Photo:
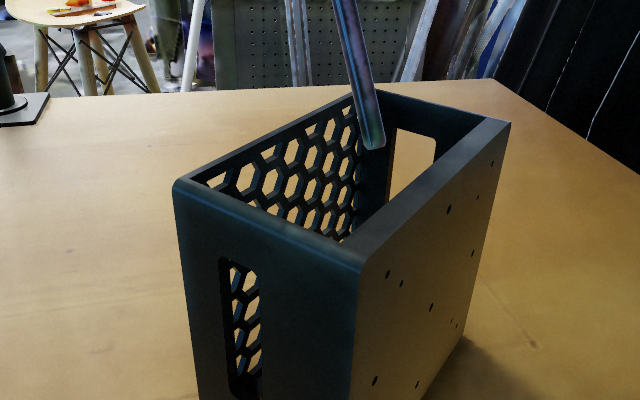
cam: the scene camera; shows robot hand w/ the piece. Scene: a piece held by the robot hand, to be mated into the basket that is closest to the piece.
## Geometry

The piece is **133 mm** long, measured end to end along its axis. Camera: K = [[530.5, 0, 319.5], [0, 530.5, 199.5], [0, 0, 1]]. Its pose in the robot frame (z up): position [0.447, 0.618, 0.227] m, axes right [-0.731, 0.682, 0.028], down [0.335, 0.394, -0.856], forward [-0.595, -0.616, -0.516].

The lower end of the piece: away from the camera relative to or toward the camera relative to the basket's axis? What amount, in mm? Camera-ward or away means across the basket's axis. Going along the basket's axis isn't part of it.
toward, 7.1 mm

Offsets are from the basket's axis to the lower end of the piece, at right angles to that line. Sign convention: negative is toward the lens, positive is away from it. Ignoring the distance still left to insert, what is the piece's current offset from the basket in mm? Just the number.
-7.1

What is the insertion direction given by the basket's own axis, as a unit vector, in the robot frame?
[0.00, 0.00, -1.00]

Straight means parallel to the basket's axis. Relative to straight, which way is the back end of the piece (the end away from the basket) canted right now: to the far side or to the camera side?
Far side

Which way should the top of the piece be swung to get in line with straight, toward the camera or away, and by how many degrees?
Toward the camera, 21°

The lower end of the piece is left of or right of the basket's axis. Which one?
right

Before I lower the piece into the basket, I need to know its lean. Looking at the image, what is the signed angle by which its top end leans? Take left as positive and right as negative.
17°

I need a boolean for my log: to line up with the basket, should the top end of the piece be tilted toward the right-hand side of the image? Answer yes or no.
yes

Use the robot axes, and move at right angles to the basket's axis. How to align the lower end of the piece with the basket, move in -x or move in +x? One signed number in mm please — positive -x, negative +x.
0.5

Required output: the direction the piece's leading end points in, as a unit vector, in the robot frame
[0.07, 0.45, -0.89]

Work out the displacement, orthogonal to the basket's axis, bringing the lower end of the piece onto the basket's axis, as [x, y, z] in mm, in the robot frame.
[-0.5, -10.3, 0.0]
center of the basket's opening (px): [357, 144]
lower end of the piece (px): [376, 148]
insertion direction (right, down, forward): [-0.03, 0.86, 0.52]
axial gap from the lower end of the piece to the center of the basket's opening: 2.1 mm
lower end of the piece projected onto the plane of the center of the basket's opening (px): [375, 153]
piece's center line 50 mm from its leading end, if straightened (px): [388, 15]
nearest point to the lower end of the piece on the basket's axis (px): [357, 139]
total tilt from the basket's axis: 27°
